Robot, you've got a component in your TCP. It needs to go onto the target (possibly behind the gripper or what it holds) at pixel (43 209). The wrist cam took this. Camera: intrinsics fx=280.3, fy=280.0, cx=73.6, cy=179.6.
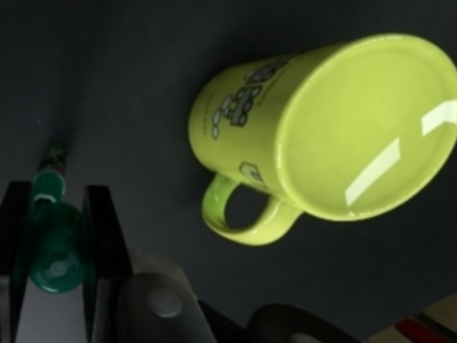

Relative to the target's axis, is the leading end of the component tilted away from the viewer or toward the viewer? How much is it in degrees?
Away, 7.7°
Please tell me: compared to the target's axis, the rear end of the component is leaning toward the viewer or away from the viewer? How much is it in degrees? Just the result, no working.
Toward, 7.7°
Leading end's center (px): (59, 225)
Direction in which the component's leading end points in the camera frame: [-0.05, -0.13, 0.99]
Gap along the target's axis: 14.2 mm
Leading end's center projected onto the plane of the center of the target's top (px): (60, 210)
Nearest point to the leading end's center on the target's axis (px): (39, 224)
